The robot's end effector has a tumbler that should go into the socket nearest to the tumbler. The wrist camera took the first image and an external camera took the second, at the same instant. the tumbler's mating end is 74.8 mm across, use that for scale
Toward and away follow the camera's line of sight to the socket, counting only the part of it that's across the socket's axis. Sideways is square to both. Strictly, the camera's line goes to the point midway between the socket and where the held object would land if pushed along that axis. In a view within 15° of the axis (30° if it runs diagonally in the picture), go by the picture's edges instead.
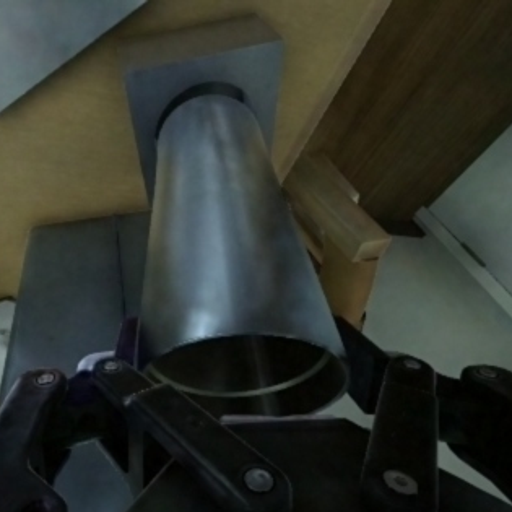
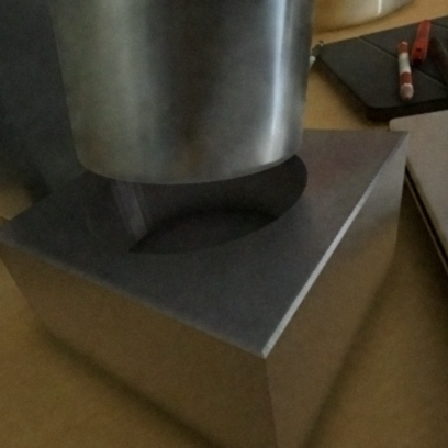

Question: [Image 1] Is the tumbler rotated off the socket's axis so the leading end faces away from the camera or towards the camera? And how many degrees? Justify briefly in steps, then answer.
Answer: Leading end at x=208, y=144
50 mm back along its center line: x=213, y=183
If it were straight, that would be at x=226, y=185
The difference has a component of 7.3 px towards the camera
At about 1.18 px/mm, that's 7.3 / 1.18 = 6.2 mm
Its tail end leans asin(6.2 / 50) = 7° that way, so its leading end points away from the camera
Answer: Away, 7 degrees

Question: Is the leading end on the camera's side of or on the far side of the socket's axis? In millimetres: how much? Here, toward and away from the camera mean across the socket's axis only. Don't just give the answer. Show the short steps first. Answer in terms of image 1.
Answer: Image 1: leading end at x=208, y=144, socket at x=206, y=134
Image 2: leading end at x=186, y=147, socket at x=190, y=185
Let g be the gap along the axis, d the offset away from image 1's camera, and s the offset to the right in image 1
s ≈ -1.5 mm
In image 1 it looks 7.0 mm out along the axis: 0.55 g + 0.84 d = 7.0
In image 2 it looks 13.3 mm out along the axis: 0.89 g + 0.17 d - 0.41 s = 13.3
Solving: g = 14.5 mm, d = -1.1 mm
Answer: Camera's side, 1.1 mm

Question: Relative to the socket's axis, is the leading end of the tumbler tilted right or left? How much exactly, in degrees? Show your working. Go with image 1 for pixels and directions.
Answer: Leading end at x=208, y=144
50 mm back along its center line: x=213, y=183
If it were straight, that would be at x=226, y=185
The difference has a component of 11.2 px left
At about 1.58 px/mm, that's 11.2 / 1.58 = 7.1 mm
Its tail end leans asin(7.1 / 50) = 8° that way, so its leading end points right
Answer: Right, 8 degrees

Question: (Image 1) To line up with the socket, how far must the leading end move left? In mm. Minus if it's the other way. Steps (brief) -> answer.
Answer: Leading end at x=208, y=144, socket at x=206, y=134
Gap along the axis ≈ 14.3 mm
Pushed straight in, it lands at x=204, y=134
Its miss has a component of 2.1 px left
Scale that way ≈ 1.35 px/mm
Offset = 2.1 / 1.35 = 1.6 mm
Answer: -1.6
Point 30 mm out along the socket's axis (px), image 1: x=216, y=156
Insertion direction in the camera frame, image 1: [-0.15, -0.74, 0.66]
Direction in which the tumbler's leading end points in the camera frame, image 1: [0.03, -0.71, 0.70]
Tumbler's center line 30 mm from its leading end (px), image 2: x=182, y=50
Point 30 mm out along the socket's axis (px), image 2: x=172, y=103
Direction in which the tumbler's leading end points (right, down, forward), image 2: [0.08, 0.87, 0.48]
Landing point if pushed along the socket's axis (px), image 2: x=194, y=183

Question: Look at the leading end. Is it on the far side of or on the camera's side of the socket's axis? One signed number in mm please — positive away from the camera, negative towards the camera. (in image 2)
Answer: 1.0

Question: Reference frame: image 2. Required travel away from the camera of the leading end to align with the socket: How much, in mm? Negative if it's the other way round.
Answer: -1.0
